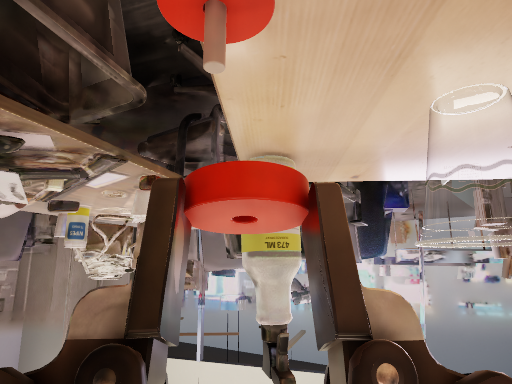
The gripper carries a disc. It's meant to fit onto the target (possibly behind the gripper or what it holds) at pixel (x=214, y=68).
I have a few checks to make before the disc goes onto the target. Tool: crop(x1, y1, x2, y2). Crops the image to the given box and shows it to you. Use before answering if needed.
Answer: crop(120, 50, 390, 320)
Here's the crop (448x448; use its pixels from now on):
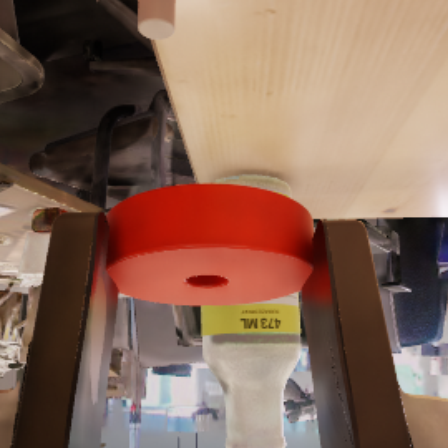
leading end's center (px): [209, 226]
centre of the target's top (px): [156, 30]
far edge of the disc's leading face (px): [204, 258]
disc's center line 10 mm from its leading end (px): [209, 280]
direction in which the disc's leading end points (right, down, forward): [-0.02, -0.94, 0.35]
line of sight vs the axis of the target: 58°
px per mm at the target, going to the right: 5.5
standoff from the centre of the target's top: 36 mm
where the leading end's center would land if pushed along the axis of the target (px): [209, 44]
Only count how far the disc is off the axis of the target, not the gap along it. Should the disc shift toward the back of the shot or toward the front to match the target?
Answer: Toward the front
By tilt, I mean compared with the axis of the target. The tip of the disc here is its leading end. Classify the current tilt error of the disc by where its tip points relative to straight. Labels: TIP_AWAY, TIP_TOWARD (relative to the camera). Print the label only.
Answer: TIP_AWAY
